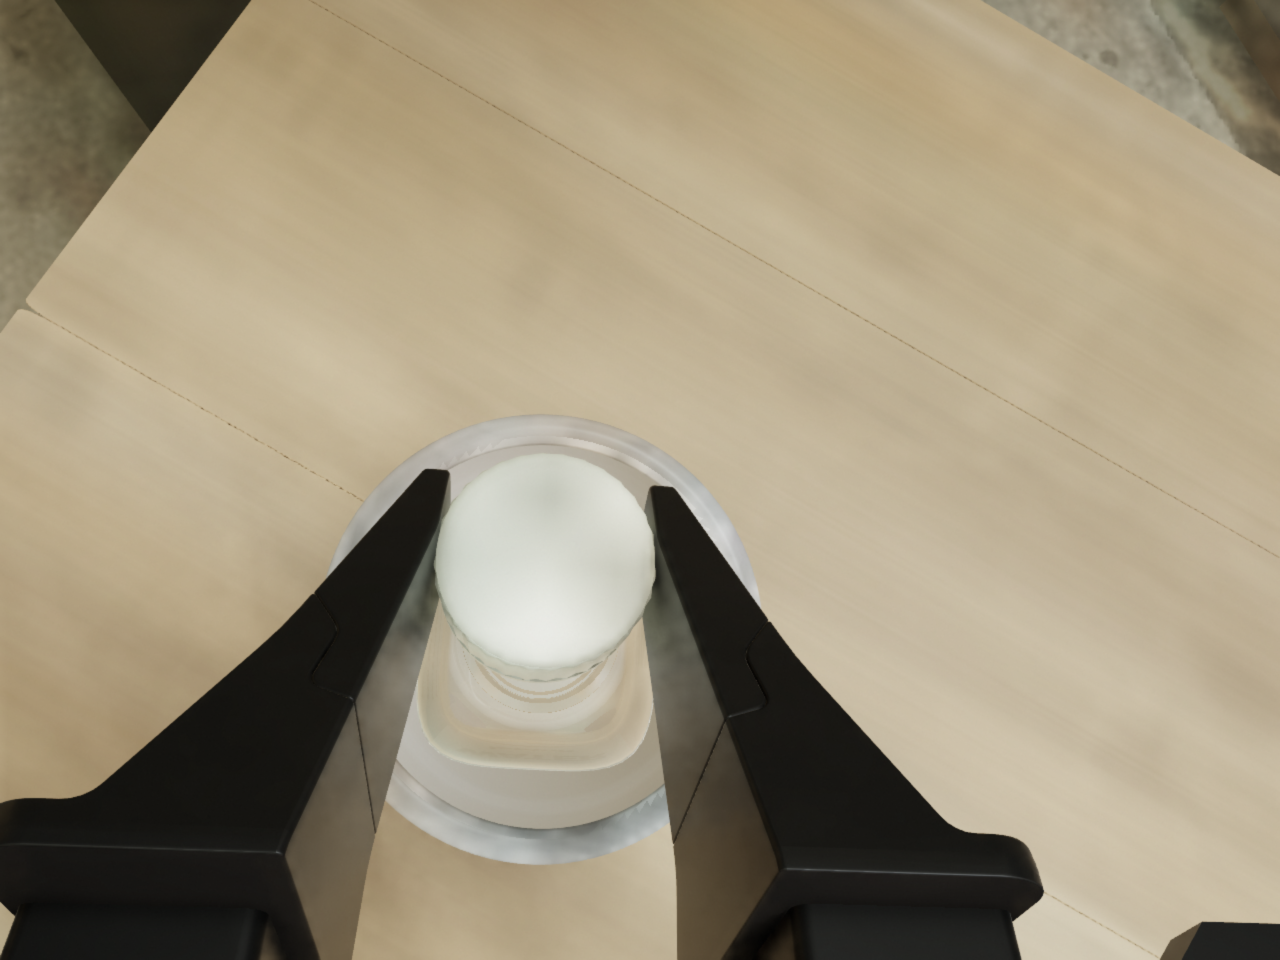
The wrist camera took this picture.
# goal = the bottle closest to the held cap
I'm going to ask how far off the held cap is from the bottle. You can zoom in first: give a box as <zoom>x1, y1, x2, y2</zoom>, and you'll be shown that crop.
<zoom>320, 350, 730, 760</zoom>
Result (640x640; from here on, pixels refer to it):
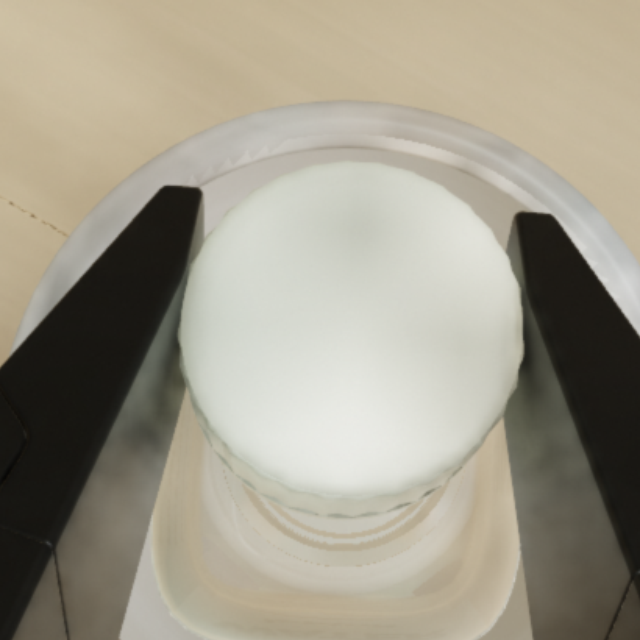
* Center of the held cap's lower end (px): [346, 361]
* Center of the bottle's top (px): [346, 436]
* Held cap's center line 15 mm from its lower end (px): [352, 331]
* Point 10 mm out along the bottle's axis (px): [347, 434]
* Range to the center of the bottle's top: 17.6 cm
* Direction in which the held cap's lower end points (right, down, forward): [-0.13, 0.28, 0.95]
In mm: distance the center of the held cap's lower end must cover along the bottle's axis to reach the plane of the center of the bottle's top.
Can't tell exactly from nearly end-on: roughly 0 to 18 mm. A look from the side would help.
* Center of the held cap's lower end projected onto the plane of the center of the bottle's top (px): [345, 368]
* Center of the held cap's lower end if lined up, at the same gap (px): [347, 433]
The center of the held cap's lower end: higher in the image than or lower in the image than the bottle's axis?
Higher
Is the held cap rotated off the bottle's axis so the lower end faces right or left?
Left
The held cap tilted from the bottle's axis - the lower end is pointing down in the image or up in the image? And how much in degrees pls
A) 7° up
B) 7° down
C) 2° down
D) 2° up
B
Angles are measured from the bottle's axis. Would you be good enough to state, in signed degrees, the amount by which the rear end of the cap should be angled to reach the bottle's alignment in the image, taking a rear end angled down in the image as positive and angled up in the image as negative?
+7°
